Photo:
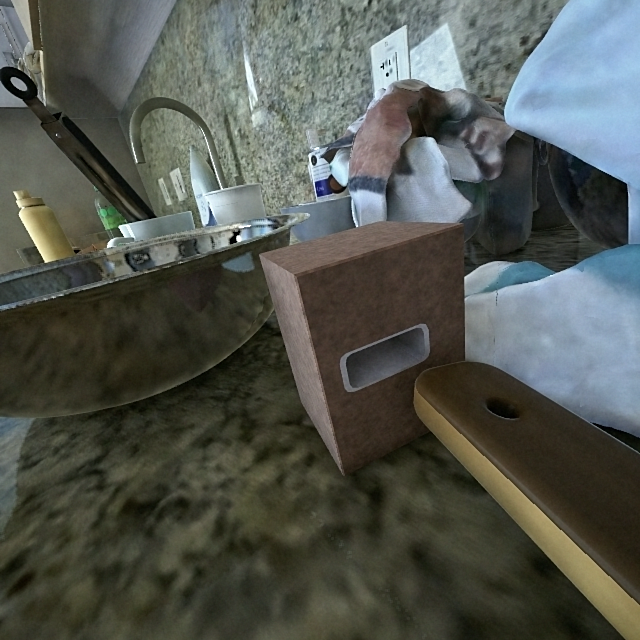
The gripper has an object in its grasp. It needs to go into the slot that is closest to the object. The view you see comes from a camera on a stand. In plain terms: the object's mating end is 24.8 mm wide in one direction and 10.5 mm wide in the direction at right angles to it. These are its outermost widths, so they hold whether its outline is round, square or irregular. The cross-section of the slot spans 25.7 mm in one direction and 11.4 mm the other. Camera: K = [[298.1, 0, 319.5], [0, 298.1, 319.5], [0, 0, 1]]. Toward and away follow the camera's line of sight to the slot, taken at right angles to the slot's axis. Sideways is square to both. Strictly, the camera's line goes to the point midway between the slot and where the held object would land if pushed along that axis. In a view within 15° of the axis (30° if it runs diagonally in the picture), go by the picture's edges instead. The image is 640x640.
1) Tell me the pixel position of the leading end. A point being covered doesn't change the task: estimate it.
[440, 377]

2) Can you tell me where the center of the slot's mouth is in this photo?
[387, 357]

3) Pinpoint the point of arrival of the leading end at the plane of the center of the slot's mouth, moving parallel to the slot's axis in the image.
[419, 363]

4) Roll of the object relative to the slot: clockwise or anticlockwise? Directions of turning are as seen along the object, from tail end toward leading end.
Clockwise

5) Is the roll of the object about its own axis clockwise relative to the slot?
Yes

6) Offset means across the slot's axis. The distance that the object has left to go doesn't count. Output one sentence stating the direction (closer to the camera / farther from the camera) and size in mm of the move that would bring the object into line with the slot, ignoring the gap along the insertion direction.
Move it 11.7 mm closer to the camera.

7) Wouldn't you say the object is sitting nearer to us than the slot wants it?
No

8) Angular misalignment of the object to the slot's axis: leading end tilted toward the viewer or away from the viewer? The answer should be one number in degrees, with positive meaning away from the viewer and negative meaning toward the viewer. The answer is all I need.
1

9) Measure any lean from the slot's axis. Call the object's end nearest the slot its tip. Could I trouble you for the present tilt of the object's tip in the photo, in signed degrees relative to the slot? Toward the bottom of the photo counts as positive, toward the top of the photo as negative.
-6°
